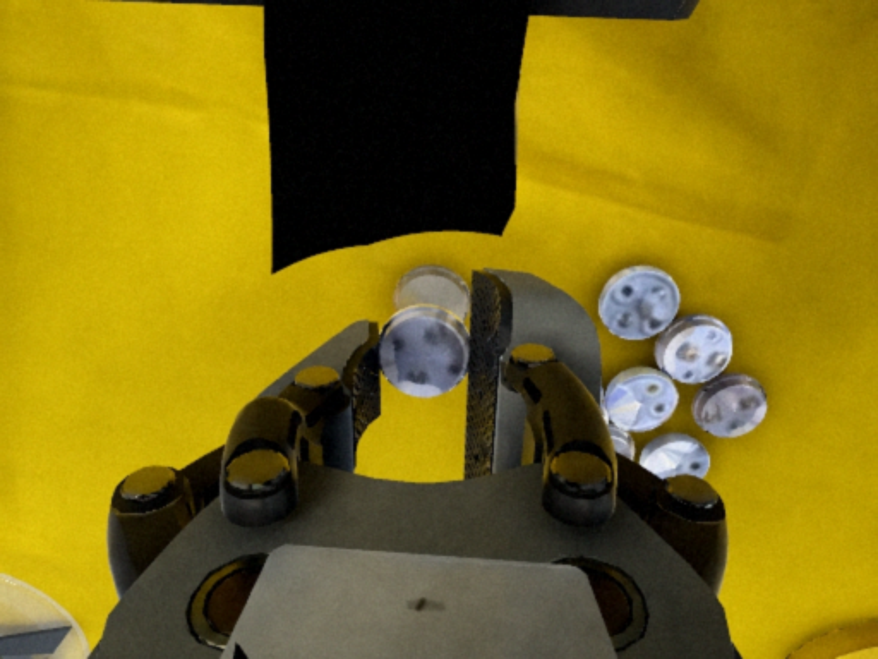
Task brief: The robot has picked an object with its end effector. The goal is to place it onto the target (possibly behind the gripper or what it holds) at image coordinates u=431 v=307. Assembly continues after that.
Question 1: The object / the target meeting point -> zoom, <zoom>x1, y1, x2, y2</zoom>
<zoom>320, 210, 550, 440</zoom>
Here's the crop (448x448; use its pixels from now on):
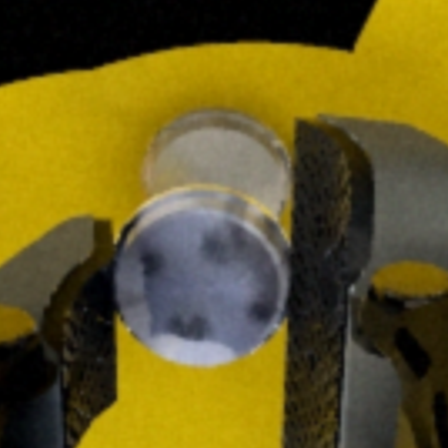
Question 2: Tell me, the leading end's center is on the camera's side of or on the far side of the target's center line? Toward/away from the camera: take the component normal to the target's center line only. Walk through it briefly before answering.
Leading end at (202, 272), target at (215, 191)
Gap along the axis ≈ 36.1 mm
Pushed straight on, it lands at (208, 165)
Its miss has a component of 25.2 px towards the camera
Scale that way ≈ 5.39 px/mm
Offset = 25.2 / 5.39 = 4.7 mm
Answer: Camera's side
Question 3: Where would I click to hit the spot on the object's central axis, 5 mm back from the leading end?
(201, 285)
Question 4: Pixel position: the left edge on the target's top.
(146, 188)
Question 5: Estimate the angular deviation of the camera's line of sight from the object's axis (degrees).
21
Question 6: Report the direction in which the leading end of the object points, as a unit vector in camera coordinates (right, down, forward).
[0.01, -0.32, 0.95]
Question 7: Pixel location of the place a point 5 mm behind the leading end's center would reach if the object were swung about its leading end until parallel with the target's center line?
(202, 290)
